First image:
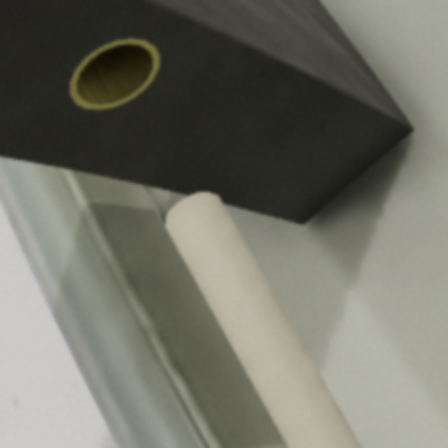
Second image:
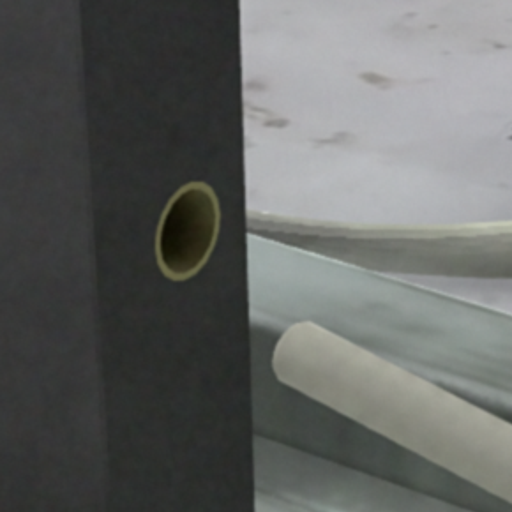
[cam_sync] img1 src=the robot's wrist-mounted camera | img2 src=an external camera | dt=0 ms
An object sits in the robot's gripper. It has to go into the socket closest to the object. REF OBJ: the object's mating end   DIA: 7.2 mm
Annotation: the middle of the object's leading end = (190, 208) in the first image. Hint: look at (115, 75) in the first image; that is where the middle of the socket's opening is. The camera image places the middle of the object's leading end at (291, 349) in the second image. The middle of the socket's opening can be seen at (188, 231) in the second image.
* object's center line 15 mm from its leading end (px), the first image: (246, 308)
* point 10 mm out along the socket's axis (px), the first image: (144, 127)
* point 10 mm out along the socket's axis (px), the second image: (259, 253)
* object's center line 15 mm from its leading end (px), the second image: (399, 405)
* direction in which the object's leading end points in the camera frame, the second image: [-0.77, -0.40, 0.49]
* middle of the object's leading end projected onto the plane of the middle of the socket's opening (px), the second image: (166, 307)
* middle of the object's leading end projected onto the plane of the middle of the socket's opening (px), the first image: (137, 113)
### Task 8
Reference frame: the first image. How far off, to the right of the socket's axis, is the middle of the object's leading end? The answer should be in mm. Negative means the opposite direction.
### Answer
0
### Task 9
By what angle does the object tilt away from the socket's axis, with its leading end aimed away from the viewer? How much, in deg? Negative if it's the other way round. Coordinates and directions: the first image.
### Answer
-8
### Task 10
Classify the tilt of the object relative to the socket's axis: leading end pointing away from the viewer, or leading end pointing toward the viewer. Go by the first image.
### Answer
toward
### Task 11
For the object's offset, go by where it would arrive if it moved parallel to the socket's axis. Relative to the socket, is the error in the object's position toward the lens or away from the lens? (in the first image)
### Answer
Away from the lens
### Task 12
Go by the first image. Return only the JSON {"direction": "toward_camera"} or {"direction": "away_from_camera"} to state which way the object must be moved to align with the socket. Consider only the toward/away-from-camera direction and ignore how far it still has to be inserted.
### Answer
{"direction": "toward_camera"}
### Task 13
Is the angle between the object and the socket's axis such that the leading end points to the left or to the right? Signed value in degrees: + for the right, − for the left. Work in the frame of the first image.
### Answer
0
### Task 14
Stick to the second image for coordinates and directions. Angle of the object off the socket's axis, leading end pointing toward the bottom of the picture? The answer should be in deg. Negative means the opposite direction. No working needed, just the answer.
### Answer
-8
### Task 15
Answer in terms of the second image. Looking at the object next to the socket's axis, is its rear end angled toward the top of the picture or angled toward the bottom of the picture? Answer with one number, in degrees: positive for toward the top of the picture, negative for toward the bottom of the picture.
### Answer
-8
